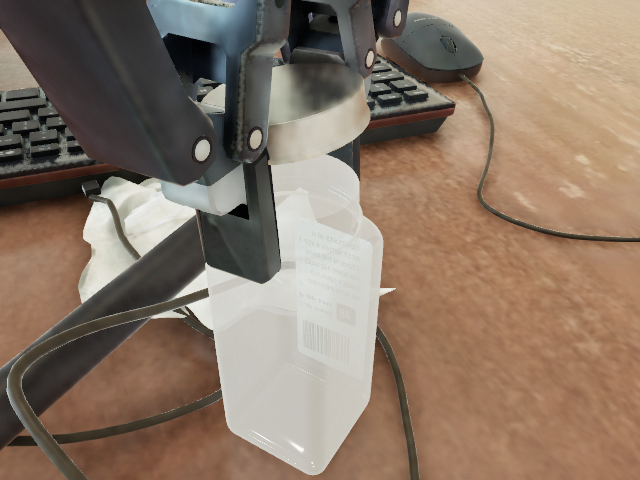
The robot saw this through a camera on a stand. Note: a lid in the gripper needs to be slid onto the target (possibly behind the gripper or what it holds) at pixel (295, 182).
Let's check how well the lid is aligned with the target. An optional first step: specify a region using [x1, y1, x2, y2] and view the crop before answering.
[120, 30, 380, 290]
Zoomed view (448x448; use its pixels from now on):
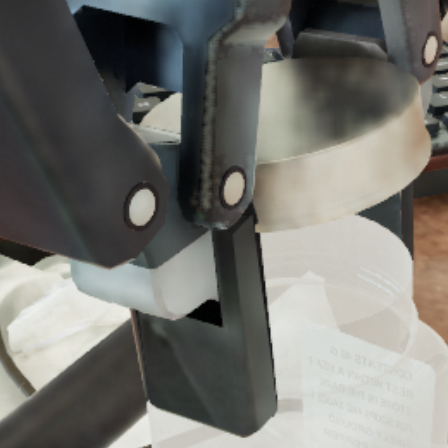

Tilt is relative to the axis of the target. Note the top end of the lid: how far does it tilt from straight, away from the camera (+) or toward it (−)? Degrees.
5°

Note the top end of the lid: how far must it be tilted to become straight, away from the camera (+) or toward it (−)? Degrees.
-5°

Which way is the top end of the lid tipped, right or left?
It's tipped left.

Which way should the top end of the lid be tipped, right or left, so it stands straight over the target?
It should be tipped right.

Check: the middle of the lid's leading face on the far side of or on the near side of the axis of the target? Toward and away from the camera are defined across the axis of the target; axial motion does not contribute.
Far side

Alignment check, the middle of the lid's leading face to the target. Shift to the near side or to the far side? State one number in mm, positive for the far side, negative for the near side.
-3.9

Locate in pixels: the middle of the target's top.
(302, 262)

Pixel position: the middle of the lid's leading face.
(288, 169)

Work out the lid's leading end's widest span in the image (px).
287 px

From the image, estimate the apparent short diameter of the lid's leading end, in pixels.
111 px

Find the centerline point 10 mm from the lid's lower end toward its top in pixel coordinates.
(276, 108)

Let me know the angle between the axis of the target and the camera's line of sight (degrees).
58°

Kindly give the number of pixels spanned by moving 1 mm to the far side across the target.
3.3

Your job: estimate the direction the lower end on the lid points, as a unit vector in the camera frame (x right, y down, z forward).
[0.16, 0.83, 0.54]

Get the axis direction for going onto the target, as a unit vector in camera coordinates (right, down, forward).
[-0.02, 0.79, 0.61]

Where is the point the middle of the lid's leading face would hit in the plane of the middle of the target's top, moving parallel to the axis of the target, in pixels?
(289, 249)
